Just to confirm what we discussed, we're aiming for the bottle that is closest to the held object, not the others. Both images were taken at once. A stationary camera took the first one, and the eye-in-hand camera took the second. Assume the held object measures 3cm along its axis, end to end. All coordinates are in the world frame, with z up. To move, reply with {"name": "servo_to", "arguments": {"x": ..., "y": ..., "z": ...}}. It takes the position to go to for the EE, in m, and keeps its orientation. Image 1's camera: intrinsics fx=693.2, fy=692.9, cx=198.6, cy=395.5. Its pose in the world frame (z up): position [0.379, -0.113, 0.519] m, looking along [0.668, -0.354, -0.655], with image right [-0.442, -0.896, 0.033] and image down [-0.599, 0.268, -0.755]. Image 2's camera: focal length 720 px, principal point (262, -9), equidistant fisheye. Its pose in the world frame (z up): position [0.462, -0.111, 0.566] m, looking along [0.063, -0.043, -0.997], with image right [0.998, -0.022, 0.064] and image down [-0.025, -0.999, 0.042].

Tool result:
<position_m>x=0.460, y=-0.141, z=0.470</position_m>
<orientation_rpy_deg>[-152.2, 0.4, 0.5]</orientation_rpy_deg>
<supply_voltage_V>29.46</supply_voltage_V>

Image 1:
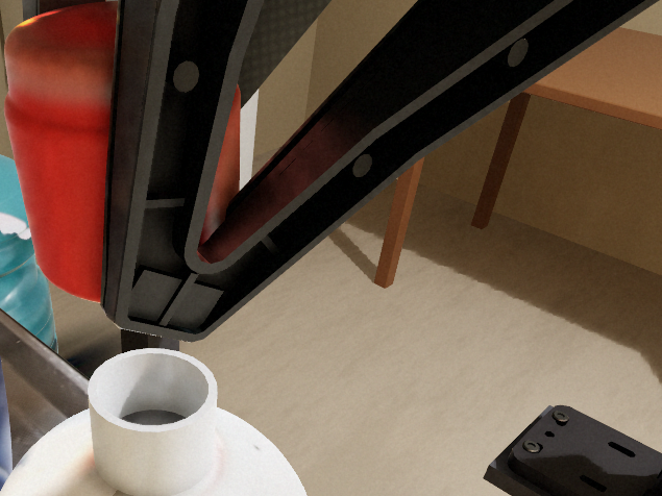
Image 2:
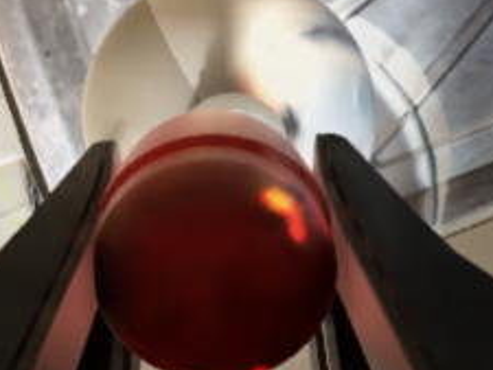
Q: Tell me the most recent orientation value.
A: [-152.2, 0.4, 0.5]
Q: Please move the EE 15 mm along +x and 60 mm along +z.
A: {"name": "servo_to", "arguments": {"x": 0.475, "y": -0.141, "z": 0.530}}
